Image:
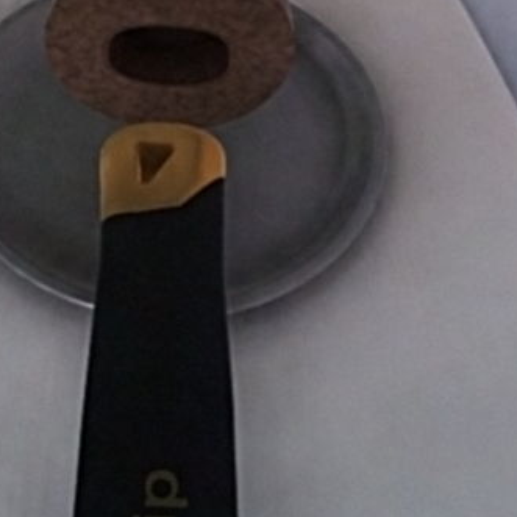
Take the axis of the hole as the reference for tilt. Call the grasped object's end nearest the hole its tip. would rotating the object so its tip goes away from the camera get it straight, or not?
no

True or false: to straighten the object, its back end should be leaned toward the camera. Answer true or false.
false

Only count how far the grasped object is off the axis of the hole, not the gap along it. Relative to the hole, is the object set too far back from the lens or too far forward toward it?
Too far back from the lens, 8 mm.
